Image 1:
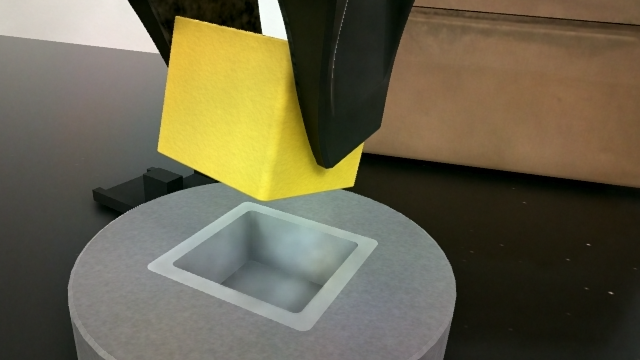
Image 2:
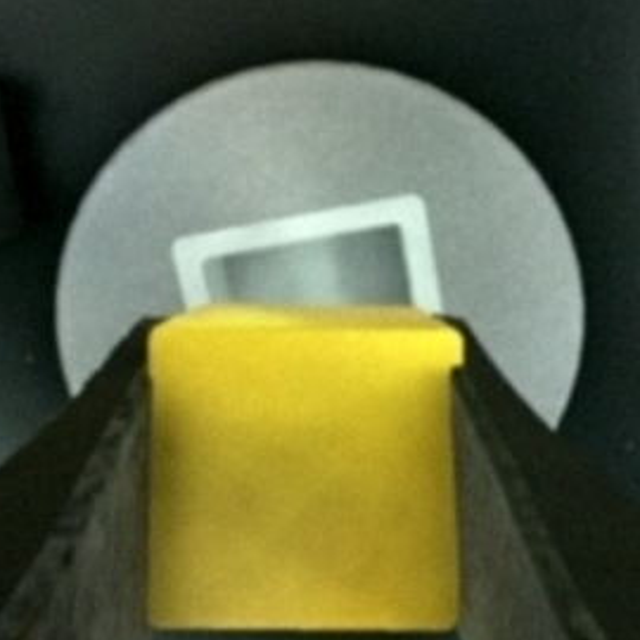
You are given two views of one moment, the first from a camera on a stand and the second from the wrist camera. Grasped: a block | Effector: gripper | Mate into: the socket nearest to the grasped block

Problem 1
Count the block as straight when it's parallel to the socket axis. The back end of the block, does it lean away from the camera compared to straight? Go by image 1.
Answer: Yes
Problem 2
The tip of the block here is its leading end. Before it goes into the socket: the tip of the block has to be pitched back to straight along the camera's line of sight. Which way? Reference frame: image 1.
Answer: Away from the lens
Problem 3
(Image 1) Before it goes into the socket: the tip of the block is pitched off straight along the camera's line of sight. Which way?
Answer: Toward the lens
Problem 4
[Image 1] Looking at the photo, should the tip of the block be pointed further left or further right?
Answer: It should be pointed further right.
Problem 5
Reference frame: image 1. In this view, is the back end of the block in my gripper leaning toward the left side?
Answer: No
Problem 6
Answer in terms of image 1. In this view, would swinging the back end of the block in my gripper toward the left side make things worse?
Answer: No
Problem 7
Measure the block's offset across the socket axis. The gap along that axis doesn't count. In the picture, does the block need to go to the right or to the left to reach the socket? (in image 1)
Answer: It needs to go to the right.
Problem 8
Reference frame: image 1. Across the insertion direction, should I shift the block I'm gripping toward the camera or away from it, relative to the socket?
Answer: I should shift it away from the camera.
